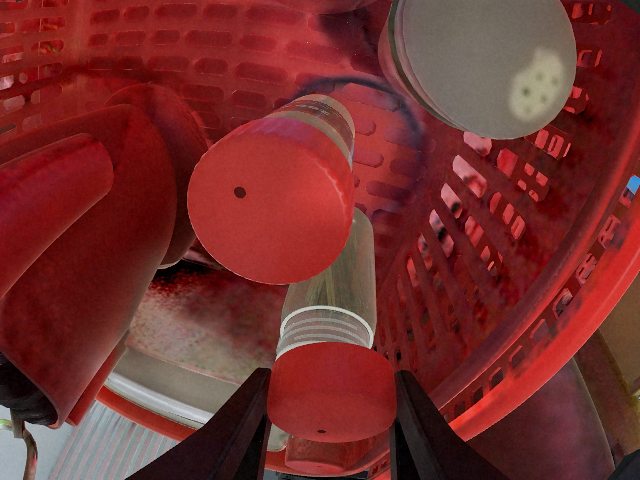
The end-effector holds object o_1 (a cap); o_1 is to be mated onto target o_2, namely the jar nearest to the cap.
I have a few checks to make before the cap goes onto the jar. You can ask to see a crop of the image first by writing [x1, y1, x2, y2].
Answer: [230, 270, 440, 480]
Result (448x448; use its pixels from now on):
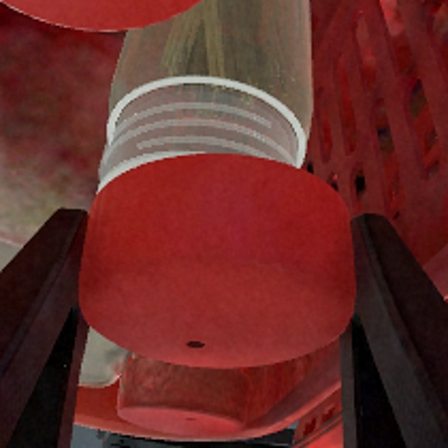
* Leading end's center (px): (219, 233)
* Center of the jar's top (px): (195, 217)
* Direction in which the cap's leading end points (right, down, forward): [0.06, -0.52, 0.85]
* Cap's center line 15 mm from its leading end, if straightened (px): (209, 314)
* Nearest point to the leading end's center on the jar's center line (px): (192, 236)
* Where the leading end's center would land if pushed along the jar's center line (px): (221, 213)
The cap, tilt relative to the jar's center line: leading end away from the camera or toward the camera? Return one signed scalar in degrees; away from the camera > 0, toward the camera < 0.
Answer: 2
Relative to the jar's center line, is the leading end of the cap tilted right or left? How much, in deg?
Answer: Left, 3°
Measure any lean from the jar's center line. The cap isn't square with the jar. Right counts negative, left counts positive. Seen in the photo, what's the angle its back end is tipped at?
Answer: -3°
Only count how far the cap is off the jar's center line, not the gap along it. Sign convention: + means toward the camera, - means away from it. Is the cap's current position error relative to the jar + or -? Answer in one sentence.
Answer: The error is +.
